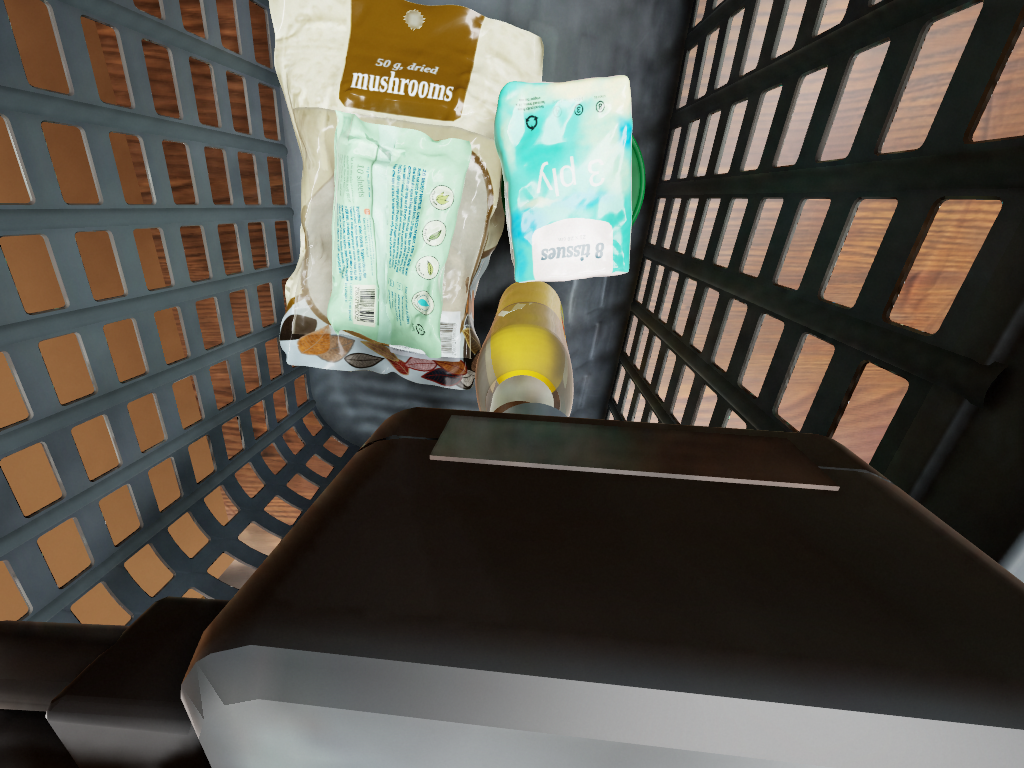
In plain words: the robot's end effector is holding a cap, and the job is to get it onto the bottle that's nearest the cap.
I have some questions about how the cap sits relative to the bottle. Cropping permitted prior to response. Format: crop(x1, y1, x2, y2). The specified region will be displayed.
crop(480, 370, 640, 530)
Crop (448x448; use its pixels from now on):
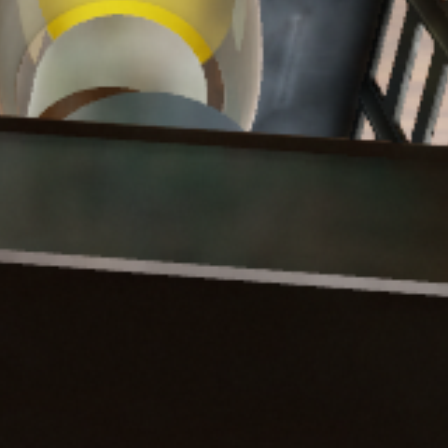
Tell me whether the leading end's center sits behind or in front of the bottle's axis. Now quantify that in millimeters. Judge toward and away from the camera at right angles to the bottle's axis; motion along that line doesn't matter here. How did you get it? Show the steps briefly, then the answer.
Leading end at (148, 204), bottle at (111, 175)
Gap along the axis ≈ 10.9 mm
Pushed straight on, it lands at (149, 162)
Its miss has a component of 15.8 px toward the viewer
Scale that way ≈ 6.37 px/mm
Offset = 15.8 / 6.37 = 2.5 mm
So: in front, 2.5 mm
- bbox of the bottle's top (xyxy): [16, 88, 207, 255]
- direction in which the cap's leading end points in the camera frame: [0.06, -0.40, 0.91]
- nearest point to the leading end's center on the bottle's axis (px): (107, 217)
